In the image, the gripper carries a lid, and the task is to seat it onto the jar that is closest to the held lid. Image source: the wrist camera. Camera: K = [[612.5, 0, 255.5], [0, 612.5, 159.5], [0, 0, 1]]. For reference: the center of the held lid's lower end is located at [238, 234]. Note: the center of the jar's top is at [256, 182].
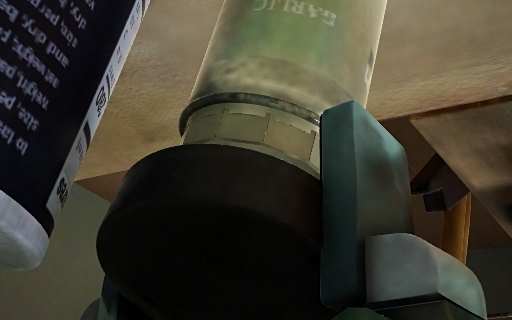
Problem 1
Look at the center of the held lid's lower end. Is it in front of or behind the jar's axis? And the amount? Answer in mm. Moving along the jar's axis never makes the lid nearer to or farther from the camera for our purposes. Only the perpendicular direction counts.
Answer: in front, 28.8 mm
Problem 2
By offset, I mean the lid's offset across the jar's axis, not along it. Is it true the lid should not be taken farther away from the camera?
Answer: No
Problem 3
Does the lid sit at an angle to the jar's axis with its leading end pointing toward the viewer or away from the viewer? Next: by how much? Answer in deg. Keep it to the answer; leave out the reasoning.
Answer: away, 16 deg
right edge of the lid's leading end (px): [360, 271]
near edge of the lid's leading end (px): [262, 151]
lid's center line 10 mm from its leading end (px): [225, 277]
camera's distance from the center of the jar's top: 15.8 cm
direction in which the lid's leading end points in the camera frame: [0.23, -0.71, 0.67]
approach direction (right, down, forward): [0.25, -0.86, 0.44]
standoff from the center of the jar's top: 24.7 mm
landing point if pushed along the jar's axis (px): [268, 129]
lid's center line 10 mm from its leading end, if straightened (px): [224, 283]
